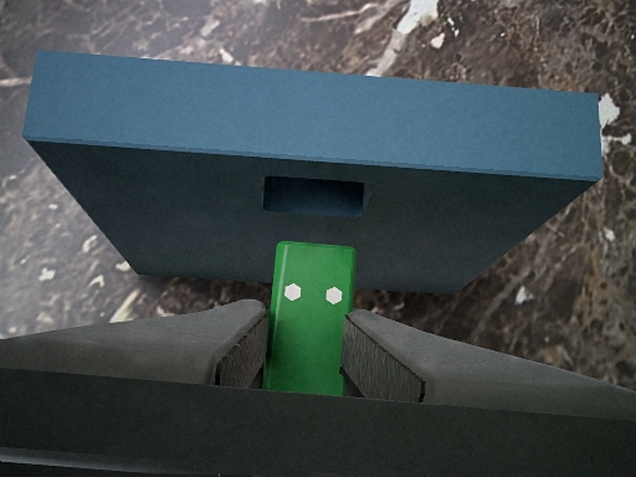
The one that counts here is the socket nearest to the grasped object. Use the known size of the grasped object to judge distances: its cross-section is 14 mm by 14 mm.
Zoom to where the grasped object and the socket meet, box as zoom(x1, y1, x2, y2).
zoom(180, 130, 480, 430)
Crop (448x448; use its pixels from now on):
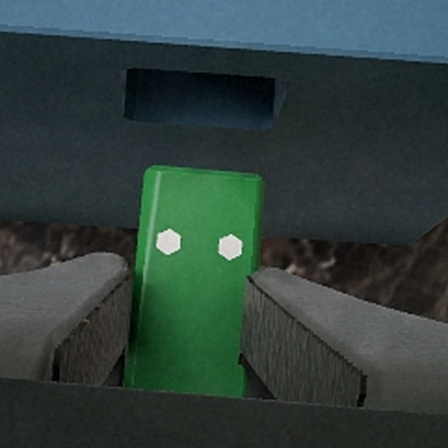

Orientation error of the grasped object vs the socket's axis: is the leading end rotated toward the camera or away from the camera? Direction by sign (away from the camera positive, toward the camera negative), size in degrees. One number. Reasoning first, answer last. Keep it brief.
If it were straight, the grasped object would be seen about 75° from end-on
It's seen about 77° from end-on
Its rear end leans 77 - 75 = 2° away from the camera, so its leading end points toward the camera
Answer: -2

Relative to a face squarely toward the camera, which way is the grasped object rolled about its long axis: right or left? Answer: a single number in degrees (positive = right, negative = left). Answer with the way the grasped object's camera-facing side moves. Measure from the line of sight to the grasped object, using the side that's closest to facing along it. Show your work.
Across its leading end, its midline runs from [145, 176] to [260, 186]
Square to the camera, that would run from [145, 176] to [260, 185]
So it's rolled about 1° right
Answer: 1

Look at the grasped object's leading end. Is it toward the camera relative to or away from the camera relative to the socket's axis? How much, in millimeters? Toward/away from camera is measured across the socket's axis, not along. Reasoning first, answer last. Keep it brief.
Leading end at [203, 181], socket at [202, 101]
Gap along the axis ≈ 9.2 mm
Pushed straight in, it lands at [207, 109]
Its miss has a component of 8.3 px away from the camera
Scale that way ≈ 2.68 px/mm
Offset = 8.3 / 2.68 = 3.1 mm
Answer: away, 3.1 mm

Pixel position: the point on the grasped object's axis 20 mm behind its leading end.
[189, 347]

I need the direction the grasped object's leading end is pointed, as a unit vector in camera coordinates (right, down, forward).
[0.08, -0.97, 0.25]

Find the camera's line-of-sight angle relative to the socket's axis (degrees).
71 degrees

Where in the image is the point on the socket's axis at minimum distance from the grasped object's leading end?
[198, 174]
